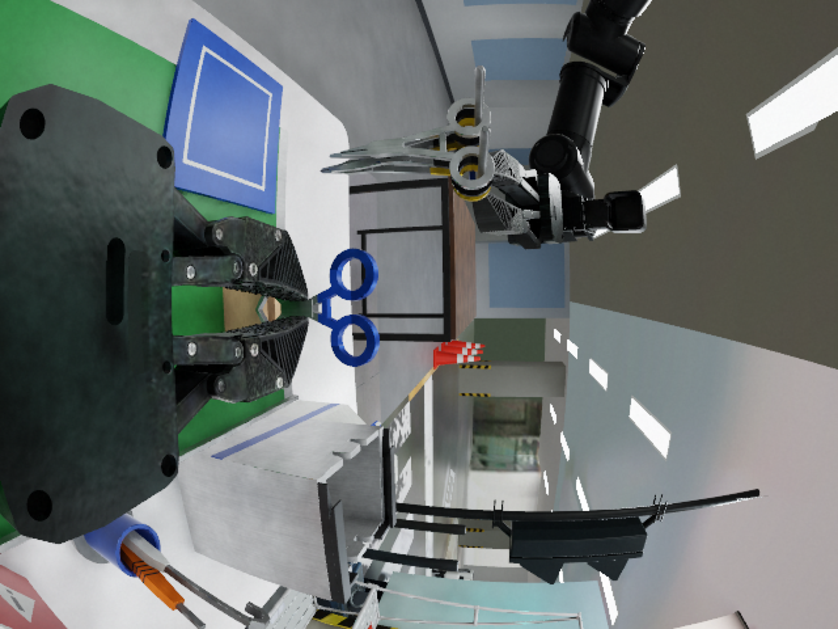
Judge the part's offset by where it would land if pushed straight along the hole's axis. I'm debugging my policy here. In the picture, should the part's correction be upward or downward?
Upward
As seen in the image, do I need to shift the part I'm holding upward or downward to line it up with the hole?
upward
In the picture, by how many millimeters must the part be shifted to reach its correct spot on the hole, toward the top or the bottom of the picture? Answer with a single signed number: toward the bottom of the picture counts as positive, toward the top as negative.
-2.4 mm
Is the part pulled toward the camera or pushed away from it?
pulled
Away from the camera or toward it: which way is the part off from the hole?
toward
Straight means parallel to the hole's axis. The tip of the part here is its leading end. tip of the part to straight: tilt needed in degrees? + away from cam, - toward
-6°
